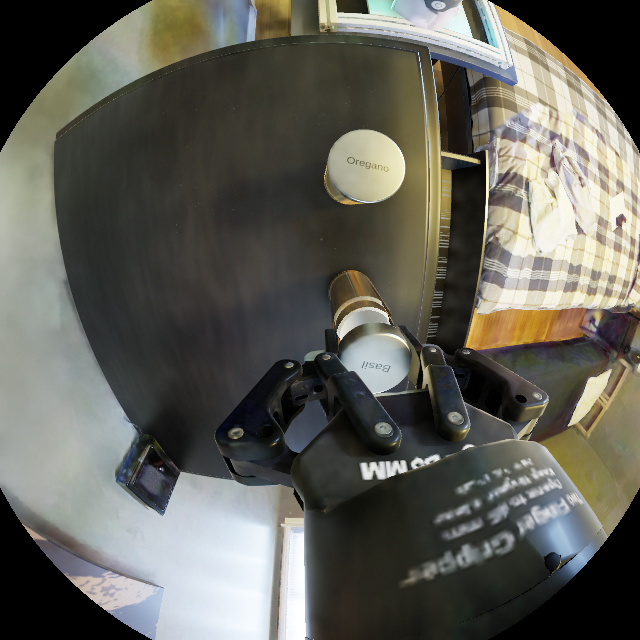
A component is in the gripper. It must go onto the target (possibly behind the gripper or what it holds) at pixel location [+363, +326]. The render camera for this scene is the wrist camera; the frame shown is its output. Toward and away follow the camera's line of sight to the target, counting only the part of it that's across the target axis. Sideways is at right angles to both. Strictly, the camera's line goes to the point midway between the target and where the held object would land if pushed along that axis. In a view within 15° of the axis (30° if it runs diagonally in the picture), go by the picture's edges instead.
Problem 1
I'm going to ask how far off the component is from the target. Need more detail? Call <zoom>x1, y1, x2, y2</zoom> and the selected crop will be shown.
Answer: <zoom>290, 250, 450, 410</zoom>
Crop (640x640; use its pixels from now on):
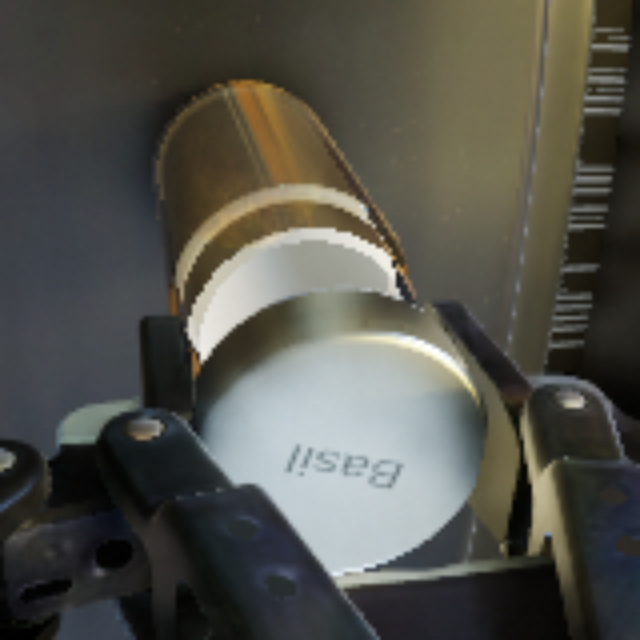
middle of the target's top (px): x=292, y=304
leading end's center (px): x=327, y=413
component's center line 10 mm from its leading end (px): x=339, y=451
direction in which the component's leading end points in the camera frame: [-0.01, -0.45, 0.89]
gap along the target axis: 29 mm
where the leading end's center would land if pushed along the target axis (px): x=296, y=324
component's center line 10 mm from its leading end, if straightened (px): x=339, y=450
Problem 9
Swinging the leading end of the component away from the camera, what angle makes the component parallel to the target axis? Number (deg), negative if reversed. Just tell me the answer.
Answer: 1
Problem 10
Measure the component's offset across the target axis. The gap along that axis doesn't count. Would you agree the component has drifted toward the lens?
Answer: No
